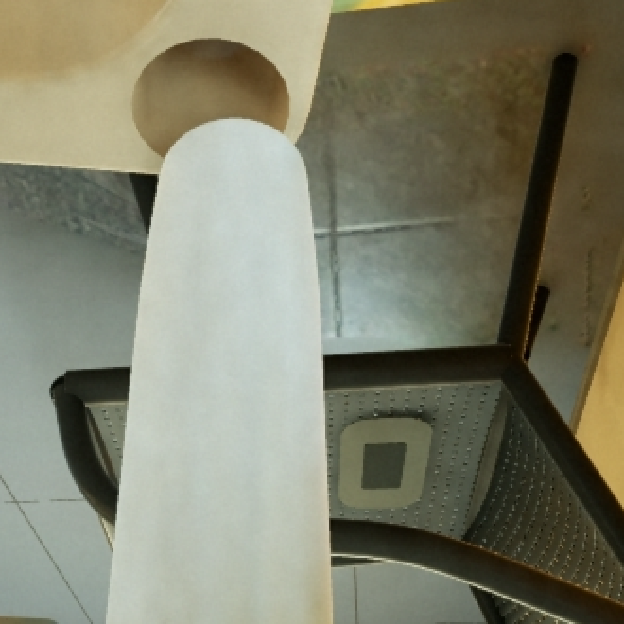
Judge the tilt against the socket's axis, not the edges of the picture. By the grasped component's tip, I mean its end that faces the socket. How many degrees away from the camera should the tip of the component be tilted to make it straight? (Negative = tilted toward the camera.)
-7°
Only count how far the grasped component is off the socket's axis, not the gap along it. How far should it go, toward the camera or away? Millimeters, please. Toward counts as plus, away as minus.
+3 mm
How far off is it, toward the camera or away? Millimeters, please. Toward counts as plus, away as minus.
-3 mm
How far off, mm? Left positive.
-3 mm
